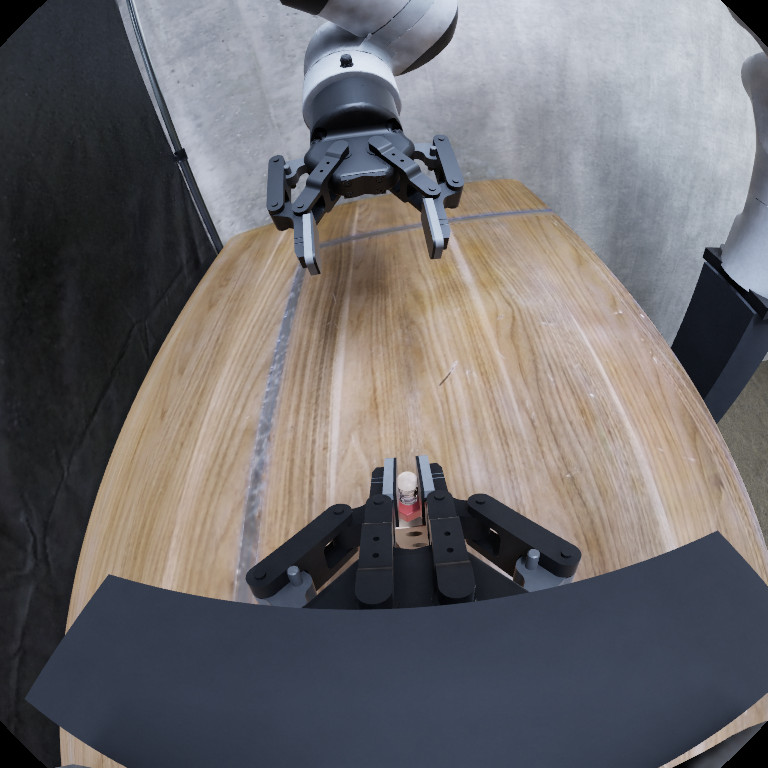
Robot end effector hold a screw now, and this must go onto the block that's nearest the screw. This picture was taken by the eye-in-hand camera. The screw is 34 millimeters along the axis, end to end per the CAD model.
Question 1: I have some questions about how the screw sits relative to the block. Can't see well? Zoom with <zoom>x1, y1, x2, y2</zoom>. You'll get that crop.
<zoom>360, 470, 460, 570</zoom>
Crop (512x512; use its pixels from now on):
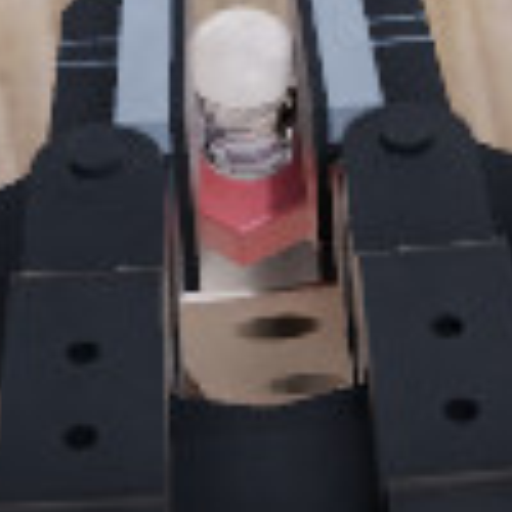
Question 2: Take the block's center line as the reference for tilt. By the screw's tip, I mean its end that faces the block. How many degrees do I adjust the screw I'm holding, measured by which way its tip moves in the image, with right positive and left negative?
7°
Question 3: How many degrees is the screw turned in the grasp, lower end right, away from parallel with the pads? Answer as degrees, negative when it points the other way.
0
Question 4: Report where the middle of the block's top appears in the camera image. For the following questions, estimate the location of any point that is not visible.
(252, 181)
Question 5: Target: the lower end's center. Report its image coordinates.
(249, 173)
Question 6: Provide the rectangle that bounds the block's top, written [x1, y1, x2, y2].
[129, 58, 383, 306]
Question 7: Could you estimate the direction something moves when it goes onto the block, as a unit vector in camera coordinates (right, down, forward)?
[0.20, 0.64, 0.74]
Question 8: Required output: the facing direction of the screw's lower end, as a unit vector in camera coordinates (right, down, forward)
[0.08, 0.67, 0.74]
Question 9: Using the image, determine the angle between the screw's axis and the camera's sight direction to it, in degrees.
22°
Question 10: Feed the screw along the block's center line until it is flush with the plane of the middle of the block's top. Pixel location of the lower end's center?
(253, 184)
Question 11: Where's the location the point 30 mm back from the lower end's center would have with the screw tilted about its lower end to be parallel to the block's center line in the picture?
(209, 75)
